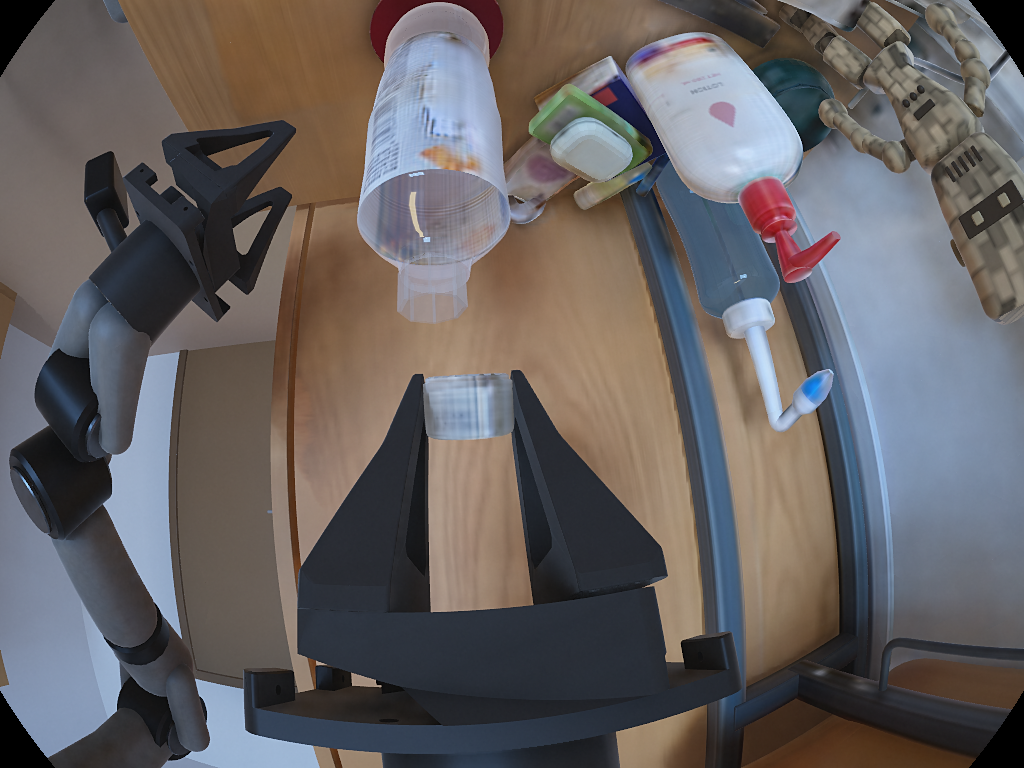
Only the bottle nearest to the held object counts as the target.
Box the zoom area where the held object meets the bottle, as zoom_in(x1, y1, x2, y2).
zoom_in(350, 250, 550, 450)
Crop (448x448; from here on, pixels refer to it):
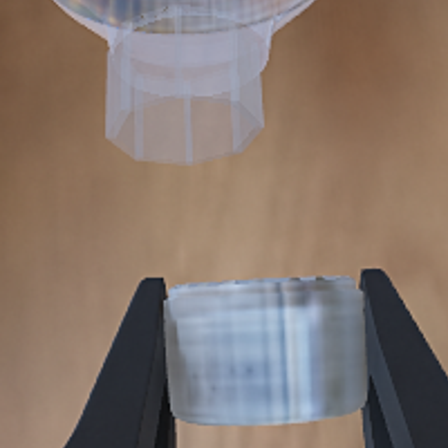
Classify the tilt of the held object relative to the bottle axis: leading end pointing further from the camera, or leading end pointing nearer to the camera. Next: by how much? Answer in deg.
Nearer, 16.5°
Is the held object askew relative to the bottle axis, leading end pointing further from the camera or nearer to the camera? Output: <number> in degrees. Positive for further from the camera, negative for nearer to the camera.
-16.5
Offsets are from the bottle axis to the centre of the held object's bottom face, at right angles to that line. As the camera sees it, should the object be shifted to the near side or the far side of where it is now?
the near side
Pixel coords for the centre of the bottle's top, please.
(184, 132)
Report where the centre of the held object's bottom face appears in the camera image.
(262, 280)
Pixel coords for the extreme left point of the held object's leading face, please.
(168, 285)
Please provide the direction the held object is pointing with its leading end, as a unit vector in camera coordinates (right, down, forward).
[-0.05, -1.00, 0.00]
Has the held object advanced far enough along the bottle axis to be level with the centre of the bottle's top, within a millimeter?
No
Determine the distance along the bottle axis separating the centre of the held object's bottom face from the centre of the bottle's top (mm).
24 mm
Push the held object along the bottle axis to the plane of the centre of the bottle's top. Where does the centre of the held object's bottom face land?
(251, 132)
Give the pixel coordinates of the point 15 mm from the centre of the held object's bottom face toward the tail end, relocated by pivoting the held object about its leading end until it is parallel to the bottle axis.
(270, 382)
